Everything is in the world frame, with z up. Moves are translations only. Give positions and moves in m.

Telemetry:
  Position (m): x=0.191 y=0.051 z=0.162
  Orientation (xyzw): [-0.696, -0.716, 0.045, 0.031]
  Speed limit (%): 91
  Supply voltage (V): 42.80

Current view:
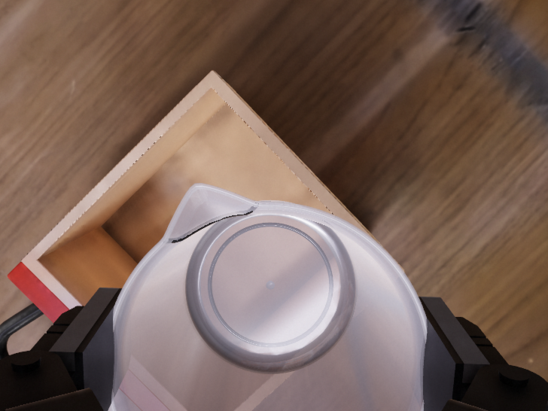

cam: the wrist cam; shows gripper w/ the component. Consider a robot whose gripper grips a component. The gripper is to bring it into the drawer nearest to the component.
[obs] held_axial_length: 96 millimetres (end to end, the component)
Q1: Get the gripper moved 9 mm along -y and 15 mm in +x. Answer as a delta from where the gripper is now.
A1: x=0.015 y=-0.009 z=0.000
